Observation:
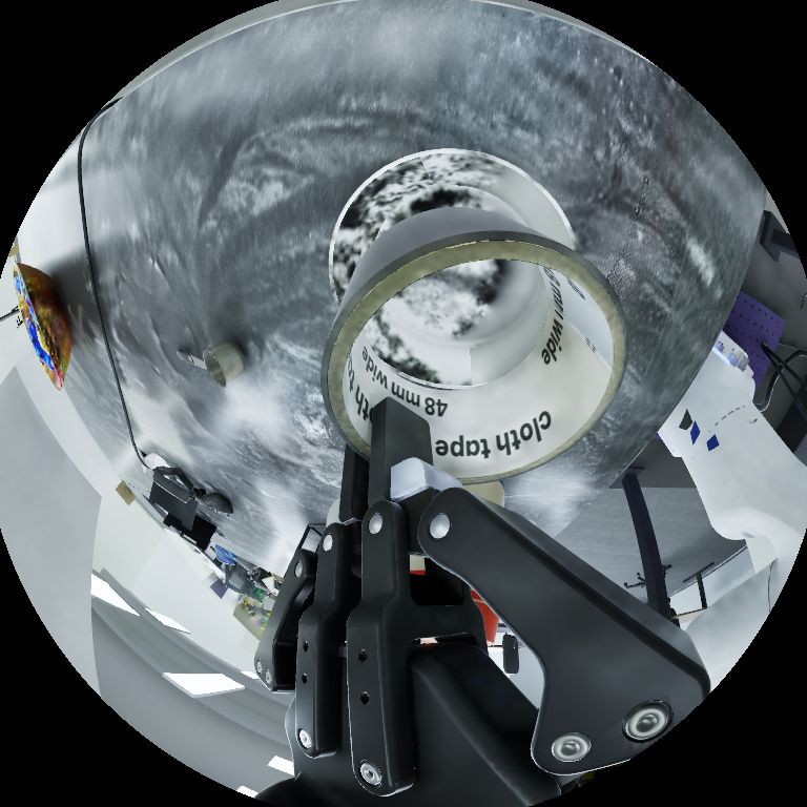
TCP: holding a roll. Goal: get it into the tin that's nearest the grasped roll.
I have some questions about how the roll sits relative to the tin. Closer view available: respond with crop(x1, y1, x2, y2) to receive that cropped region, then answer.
crop(200, 0, 690, 490)
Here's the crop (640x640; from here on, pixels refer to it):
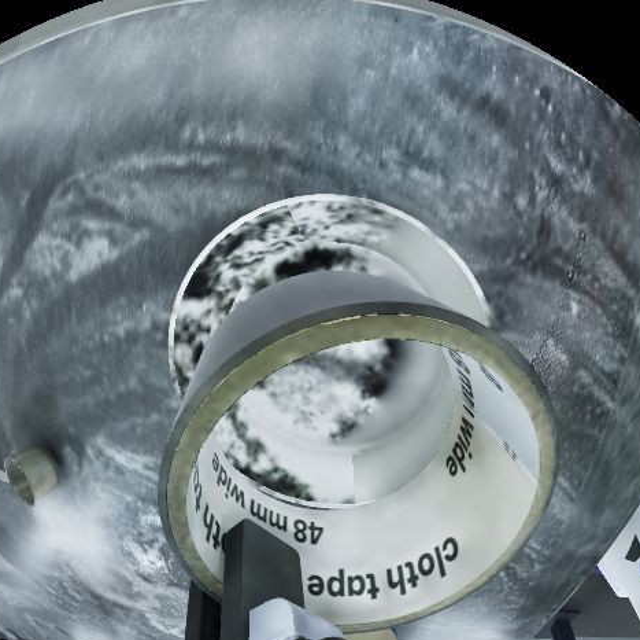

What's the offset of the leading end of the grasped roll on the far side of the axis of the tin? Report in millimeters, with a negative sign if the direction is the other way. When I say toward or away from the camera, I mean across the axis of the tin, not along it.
9.7

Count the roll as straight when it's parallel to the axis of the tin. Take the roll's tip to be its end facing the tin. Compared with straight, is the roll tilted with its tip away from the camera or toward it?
It's tilted with its tip toward the camera.

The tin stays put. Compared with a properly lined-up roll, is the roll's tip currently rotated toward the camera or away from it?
The tip is rotated 3° toward the camera.

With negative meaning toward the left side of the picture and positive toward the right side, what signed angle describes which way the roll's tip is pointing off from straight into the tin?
-14°

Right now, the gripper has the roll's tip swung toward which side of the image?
Left

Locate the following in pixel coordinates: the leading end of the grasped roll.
x=337, y=414

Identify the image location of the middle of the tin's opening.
x=328, y=364

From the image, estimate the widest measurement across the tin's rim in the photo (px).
321

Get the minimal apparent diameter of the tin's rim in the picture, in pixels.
300

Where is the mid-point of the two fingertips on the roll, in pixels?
x=247, y=556

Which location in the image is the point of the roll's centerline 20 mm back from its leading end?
x=350, y=448

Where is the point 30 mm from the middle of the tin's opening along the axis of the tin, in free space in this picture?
x=320, y=389

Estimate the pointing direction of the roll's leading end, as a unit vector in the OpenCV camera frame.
[-0.01, -0.68, 0.73]

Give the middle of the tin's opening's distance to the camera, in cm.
13.3 cm

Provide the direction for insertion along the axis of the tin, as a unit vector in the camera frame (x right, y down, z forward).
[0.22, -0.60, 0.77]

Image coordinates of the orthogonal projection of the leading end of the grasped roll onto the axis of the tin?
x=323, y=379
